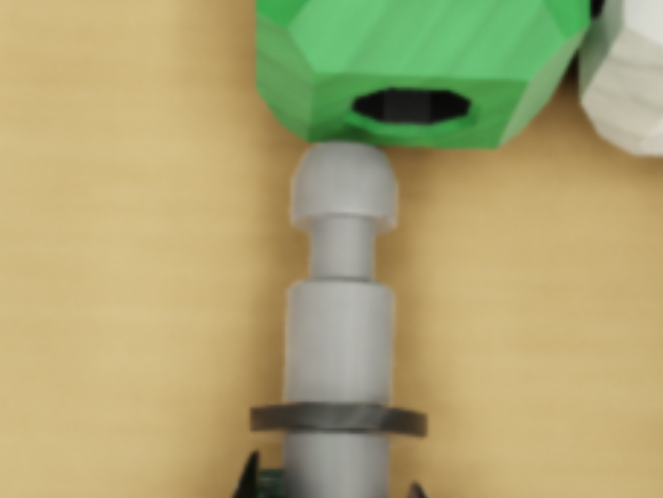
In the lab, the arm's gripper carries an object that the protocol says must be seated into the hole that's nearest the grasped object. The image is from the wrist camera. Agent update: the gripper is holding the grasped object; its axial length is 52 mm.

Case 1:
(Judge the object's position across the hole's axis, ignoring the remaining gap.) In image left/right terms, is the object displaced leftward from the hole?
Yes
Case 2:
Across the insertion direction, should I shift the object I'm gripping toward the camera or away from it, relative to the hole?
I should shift it toward the camera.
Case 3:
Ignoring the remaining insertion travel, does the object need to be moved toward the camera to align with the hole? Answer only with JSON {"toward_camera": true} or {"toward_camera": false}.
{"toward_camera": true}
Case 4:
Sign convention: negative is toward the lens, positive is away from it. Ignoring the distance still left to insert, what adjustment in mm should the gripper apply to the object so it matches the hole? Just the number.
-4.5
